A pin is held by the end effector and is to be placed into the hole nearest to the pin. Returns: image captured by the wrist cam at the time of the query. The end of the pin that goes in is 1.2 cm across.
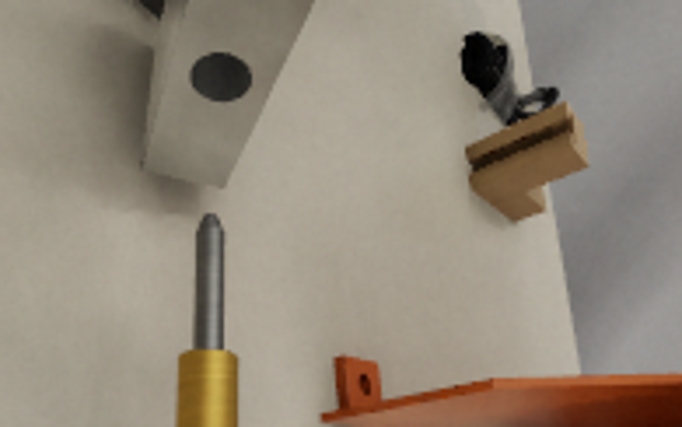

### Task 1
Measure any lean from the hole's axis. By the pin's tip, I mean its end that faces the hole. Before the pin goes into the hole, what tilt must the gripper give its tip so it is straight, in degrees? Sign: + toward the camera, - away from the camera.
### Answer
-6°

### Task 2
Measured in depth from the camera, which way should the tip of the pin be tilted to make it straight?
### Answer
Away from the camera

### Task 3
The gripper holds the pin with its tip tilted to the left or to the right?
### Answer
The tip is tilted to the left.
